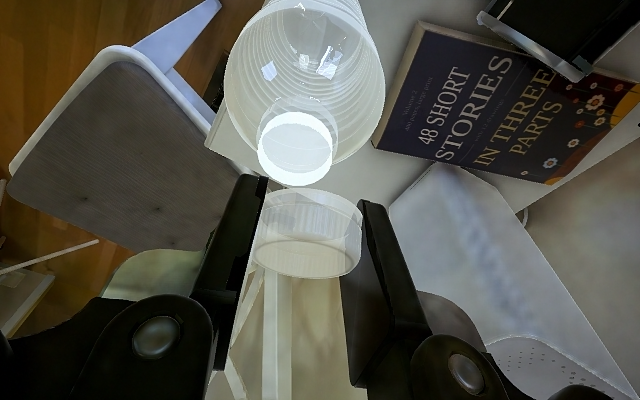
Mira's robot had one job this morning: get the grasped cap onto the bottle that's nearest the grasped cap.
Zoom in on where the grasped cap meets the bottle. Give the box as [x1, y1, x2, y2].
[200, 60, 420, 280]
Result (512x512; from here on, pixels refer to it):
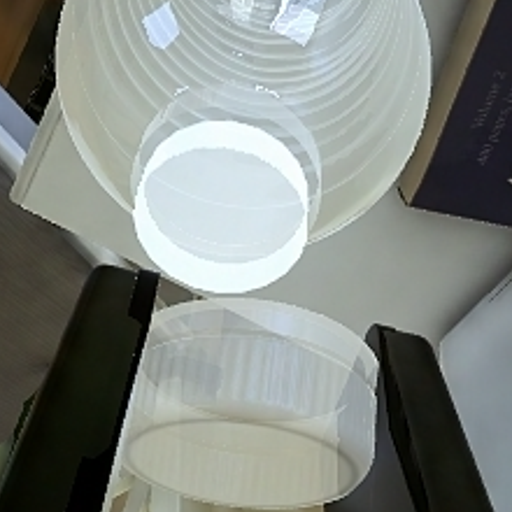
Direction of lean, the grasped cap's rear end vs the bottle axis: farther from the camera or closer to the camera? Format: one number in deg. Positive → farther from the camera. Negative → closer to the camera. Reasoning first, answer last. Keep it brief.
If it were straight, the grasped cap would be seen about 46° from end-on
It's seen about 61° from end-on
Its rear end leans 61 - 46 = 15° farther from the camera, so its leading end points closer to the camera
Answer: +15
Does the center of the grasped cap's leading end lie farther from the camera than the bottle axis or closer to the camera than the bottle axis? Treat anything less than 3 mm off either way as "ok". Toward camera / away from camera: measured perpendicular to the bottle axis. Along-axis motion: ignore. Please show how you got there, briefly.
Leading end at [252, 370], bottle at [220, 226]
Gap along the axis ≈ 18.7 mm
Pushed straight on, it lands at [261, 266]
Its miss has a component of 34.4 px farther from the camera
Scale that way ≈ 6.36 px/mm
Offset = 34.4 / 6.36 = 5.4 mm
Answer: farther
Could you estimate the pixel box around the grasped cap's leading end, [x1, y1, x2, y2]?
[126, 296, 379, 424]
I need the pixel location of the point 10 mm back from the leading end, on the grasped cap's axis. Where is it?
[242, 456]
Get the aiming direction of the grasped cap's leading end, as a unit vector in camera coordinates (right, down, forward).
[0.08, -0.83, 0.54]
